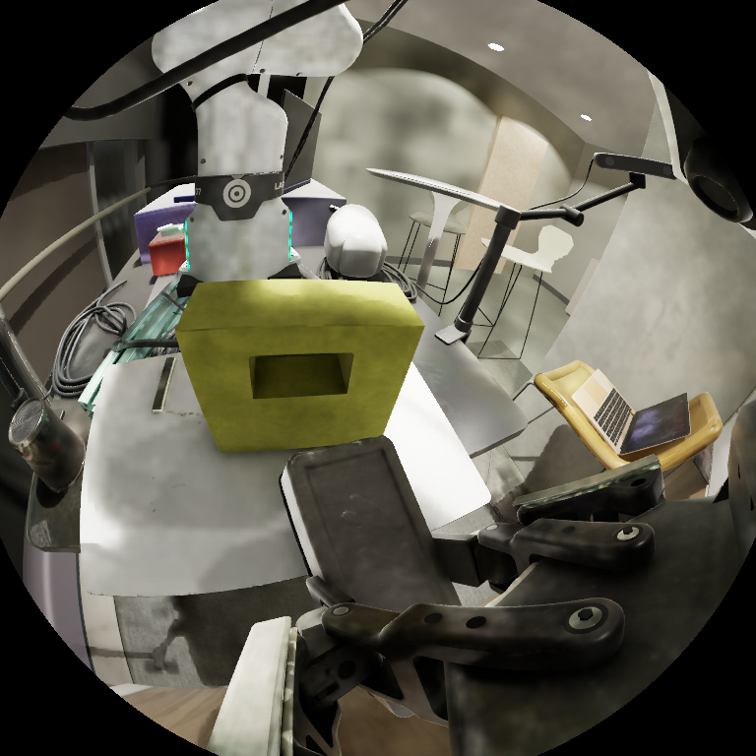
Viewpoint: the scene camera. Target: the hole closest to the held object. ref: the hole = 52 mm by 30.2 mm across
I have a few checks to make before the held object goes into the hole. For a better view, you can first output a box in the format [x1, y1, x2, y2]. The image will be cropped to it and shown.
[100, 230, 500, 630]
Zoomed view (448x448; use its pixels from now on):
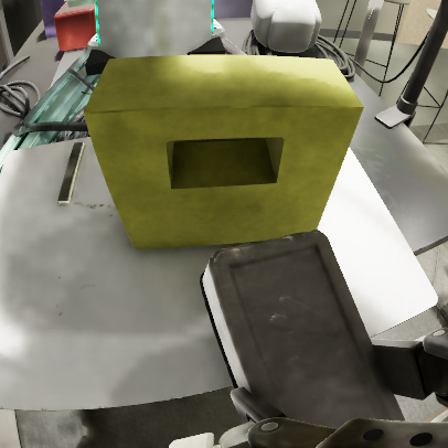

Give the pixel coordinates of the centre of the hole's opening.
(224, 164)

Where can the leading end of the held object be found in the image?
(257, 249)

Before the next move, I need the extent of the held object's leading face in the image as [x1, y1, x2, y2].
[202, 225, 317, 269]

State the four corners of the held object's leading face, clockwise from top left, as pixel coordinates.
(210, 248), (317, 225), (292, 248), (202, 269)

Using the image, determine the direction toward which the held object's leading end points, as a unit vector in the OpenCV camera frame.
[-0.36, -0.83, 0.42]

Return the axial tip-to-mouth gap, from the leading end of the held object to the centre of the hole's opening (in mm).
37.1 mm

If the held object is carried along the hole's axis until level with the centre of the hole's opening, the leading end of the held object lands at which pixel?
(245, 181)

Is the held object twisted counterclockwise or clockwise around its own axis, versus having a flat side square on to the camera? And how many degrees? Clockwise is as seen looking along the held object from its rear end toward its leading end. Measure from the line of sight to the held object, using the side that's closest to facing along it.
Clockwise, 20°

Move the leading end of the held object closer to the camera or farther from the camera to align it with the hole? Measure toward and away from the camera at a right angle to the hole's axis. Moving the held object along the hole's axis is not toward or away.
Closer

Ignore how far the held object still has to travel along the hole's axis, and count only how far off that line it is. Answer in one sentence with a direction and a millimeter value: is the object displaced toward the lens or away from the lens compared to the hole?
It is displaced 13.9 mm away from the lens.

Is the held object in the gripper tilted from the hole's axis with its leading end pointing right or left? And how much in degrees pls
Left, 8°

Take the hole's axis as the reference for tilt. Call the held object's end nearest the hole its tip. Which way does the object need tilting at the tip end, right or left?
Right

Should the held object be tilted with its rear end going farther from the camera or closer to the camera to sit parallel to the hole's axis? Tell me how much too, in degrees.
Closer, 14°

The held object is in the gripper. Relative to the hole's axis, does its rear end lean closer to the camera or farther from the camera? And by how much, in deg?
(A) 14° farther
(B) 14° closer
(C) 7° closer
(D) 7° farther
A

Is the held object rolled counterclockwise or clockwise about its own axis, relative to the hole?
Clockwise
